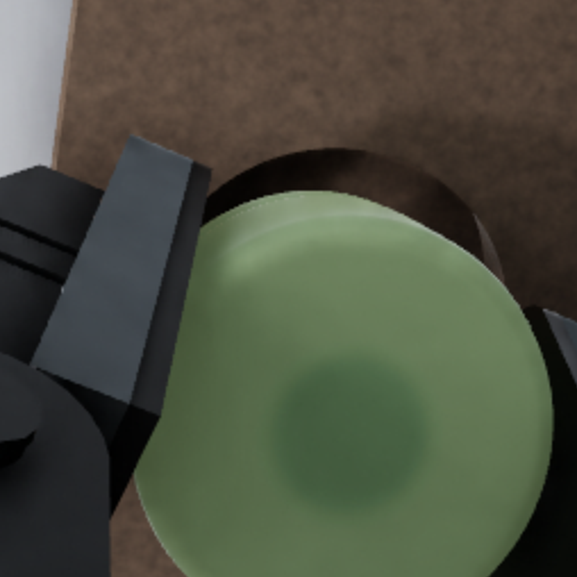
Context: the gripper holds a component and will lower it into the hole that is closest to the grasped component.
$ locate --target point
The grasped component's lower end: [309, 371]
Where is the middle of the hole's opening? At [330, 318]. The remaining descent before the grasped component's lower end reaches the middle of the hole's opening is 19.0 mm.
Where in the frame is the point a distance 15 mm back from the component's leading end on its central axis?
[342, 422]
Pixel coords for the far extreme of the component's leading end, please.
[342, 544]
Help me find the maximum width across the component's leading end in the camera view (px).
365 px
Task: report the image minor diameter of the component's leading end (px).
350 px
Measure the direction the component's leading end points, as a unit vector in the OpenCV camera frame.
[-0.14, -0.05, 0.99]
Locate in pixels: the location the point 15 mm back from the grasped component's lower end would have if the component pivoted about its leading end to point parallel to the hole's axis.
[322, 471]
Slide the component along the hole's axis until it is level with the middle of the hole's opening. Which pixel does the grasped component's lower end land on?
[297, 281]
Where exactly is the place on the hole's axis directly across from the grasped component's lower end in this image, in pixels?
[349, 414]
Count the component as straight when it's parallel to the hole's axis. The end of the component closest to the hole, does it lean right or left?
It leans left.
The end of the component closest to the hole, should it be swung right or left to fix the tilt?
It should be swung right.
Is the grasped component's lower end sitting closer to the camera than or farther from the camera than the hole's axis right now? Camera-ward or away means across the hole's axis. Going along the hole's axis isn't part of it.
Closer
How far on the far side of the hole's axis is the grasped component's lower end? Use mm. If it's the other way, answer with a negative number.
-4.4
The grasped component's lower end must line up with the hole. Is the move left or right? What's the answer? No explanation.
Right
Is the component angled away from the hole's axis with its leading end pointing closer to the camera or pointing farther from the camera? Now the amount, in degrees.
Farther, 12°
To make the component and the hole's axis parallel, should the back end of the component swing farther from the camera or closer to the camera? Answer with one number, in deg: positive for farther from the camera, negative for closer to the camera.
12
